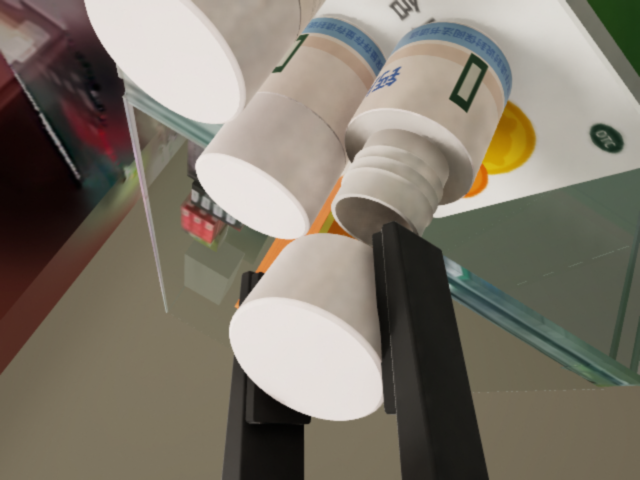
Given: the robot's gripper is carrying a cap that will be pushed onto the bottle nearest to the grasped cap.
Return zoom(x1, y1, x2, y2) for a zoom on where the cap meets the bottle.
zoom(190, 100, 530, 440)
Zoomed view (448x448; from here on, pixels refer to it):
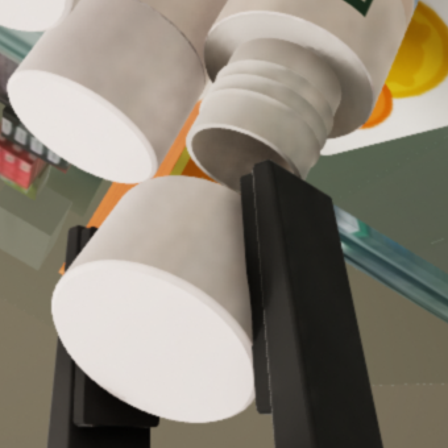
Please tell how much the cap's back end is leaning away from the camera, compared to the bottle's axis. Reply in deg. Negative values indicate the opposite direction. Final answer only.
-24
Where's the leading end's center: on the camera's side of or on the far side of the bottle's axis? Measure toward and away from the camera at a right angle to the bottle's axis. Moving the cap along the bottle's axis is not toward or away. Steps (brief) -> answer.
Leading end at [198, 255], bottle at [242, 164]
Gap along the axis ≈ 18.5 mm
Pushed straight on, it lands at [234, 184]
Its miss has a component of 21.3 px away from the camera
Scale that way ≈ 2.17 px/mm
Offset = 21.3 / 2.17 = 9.8 mm
Answer: Far side
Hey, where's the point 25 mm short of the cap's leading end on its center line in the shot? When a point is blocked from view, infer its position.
[152, 344]
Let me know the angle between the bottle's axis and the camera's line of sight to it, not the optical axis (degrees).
61°
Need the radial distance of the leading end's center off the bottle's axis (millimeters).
9.8 mm
